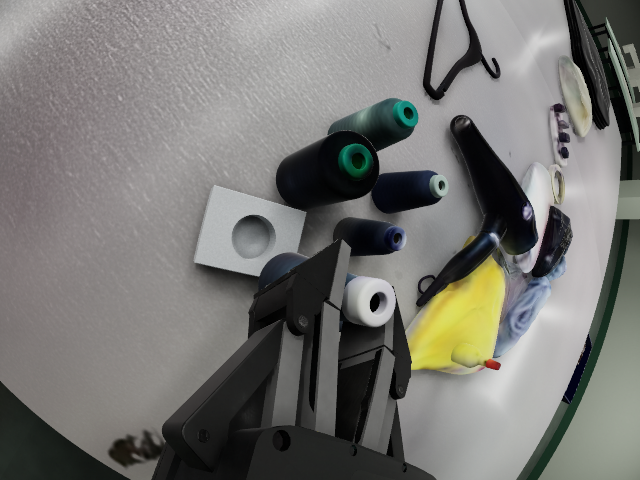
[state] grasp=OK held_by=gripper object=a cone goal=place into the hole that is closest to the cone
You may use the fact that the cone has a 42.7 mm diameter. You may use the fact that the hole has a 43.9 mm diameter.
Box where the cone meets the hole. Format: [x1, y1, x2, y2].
[190, 140, 420, 370]
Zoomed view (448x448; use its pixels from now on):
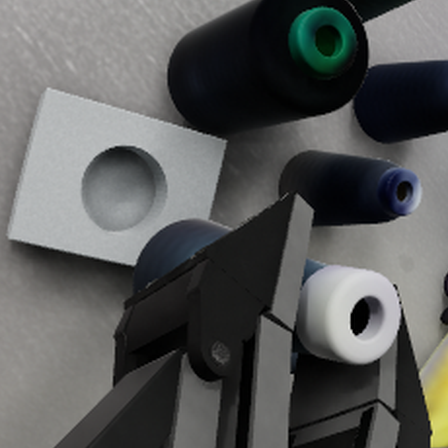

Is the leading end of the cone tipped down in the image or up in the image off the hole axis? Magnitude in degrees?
down, 4°

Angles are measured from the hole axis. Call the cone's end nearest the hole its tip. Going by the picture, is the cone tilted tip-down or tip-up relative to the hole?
tip-down

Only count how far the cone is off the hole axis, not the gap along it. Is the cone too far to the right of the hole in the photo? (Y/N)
N

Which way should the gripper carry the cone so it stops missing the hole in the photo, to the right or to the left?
It should carry it to the right.

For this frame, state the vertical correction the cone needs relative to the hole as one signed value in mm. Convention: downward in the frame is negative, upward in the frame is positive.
+28.3 mm

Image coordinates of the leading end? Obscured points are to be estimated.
x=191, y=282

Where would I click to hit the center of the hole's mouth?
x=124, y=190

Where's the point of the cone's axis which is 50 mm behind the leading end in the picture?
x=267, y=299

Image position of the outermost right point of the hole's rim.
x=167, y=189

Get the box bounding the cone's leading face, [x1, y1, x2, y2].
[131, 219, 247, 345]

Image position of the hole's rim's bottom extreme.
x=125, y=235

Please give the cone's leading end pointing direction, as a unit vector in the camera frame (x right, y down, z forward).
[-0.48, 0.04, 0.87]

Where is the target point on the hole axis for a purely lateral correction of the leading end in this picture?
x=200, y=197

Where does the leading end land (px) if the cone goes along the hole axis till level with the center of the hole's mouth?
x=119, y=248
